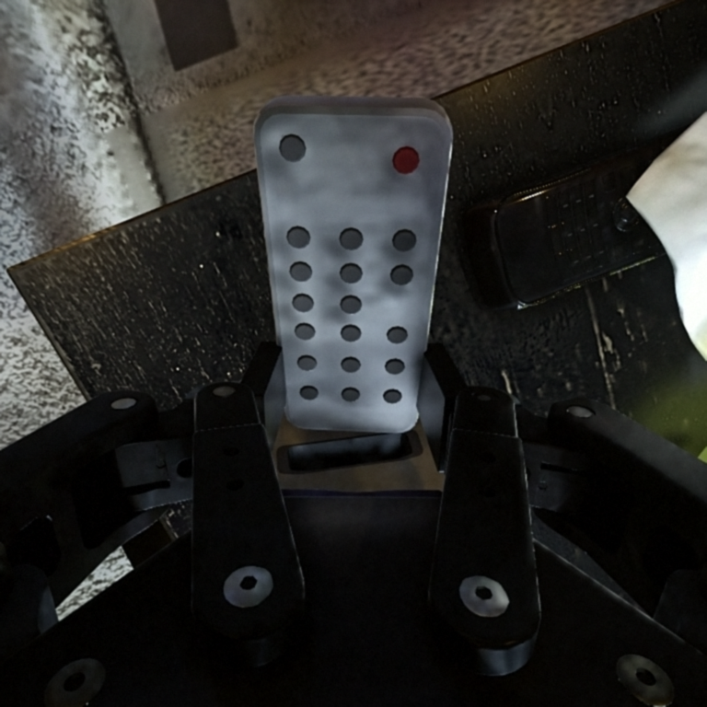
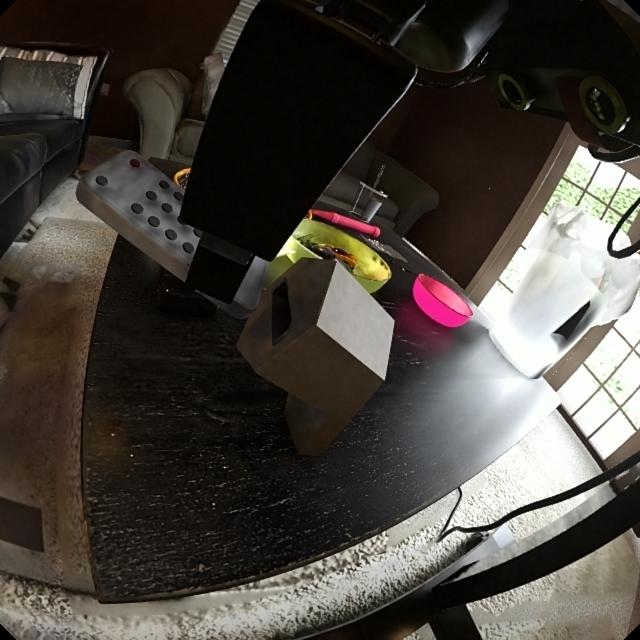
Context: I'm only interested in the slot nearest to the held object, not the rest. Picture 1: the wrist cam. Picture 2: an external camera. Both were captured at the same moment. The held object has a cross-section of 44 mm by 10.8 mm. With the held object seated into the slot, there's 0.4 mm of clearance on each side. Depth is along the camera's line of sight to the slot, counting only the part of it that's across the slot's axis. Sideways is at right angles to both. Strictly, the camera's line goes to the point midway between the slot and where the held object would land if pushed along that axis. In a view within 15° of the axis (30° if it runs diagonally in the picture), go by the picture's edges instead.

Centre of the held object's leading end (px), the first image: [351, 422]
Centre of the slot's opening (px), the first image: [350, 451]
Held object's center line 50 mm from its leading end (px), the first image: [352, 297]
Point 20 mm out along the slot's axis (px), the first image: [349, 413]
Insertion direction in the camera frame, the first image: [0.00, 0.77, 0.64]
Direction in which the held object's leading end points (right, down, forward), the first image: [-0.01, 0.79, 0.62]
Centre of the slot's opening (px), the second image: [280, 306]
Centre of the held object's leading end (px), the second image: [258, 289]
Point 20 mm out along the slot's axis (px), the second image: [252, 284]
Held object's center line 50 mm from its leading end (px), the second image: [179, 228]
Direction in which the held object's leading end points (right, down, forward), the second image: [0.68, 0.53, 0.51]
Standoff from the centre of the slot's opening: 15.0 mm
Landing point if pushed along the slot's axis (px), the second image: [280, 306]
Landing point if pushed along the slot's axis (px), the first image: [351, 450]
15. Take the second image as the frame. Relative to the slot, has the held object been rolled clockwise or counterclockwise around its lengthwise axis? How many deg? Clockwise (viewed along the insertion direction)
Clockwise, 13 degrees
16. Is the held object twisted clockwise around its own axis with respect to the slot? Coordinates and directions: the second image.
Yes
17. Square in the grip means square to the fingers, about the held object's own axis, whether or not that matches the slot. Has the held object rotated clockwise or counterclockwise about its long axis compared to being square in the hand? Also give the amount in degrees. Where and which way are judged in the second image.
Clockwise, 4 degrees
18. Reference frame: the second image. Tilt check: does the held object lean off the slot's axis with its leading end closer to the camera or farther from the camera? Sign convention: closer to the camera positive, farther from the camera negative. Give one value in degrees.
1
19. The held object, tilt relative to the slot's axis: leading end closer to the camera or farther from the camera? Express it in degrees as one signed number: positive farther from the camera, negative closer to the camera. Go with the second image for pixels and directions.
-1
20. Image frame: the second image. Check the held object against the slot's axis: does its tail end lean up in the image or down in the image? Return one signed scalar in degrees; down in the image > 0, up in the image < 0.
1
